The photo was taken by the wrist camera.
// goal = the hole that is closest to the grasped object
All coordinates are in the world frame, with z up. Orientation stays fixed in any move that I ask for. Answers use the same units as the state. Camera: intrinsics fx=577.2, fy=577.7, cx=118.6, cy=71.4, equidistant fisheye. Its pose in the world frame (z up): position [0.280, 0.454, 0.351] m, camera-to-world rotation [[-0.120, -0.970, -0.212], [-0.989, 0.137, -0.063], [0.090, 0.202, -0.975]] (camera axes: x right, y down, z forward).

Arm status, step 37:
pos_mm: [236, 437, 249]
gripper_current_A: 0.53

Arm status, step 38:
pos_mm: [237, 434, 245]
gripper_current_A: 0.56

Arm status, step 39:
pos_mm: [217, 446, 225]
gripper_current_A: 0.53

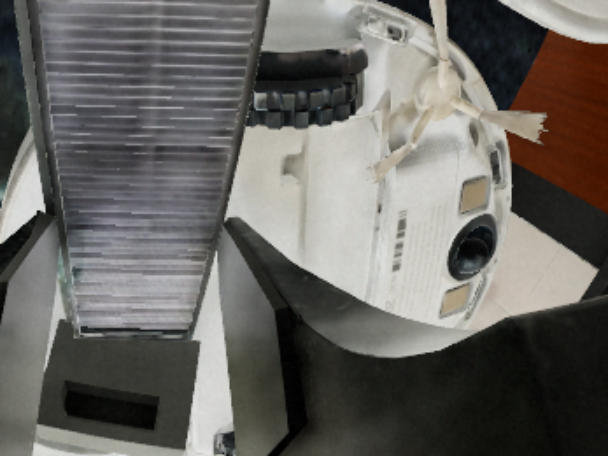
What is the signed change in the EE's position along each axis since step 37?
[-19, 9, -24]
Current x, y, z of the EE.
[217, 446, 225]
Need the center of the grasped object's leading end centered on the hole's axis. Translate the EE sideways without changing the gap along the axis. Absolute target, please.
[217, 456, 226]
